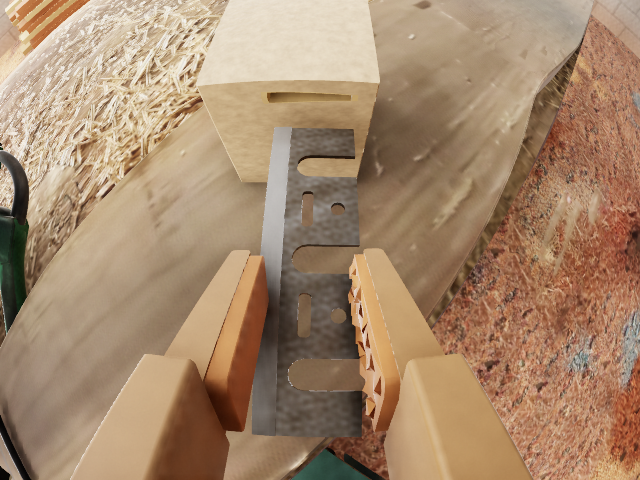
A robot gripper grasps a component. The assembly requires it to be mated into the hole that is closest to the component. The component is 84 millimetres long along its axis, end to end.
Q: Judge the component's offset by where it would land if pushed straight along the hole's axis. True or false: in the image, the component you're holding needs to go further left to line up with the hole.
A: True

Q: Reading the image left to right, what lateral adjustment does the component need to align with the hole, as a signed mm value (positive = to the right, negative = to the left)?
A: -2 mm

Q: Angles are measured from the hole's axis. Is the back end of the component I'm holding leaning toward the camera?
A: Yes.

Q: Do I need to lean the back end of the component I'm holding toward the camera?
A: No.

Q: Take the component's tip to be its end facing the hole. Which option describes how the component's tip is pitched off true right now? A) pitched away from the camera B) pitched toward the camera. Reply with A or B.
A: A

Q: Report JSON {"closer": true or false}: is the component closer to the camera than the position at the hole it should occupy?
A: {"closer": false}
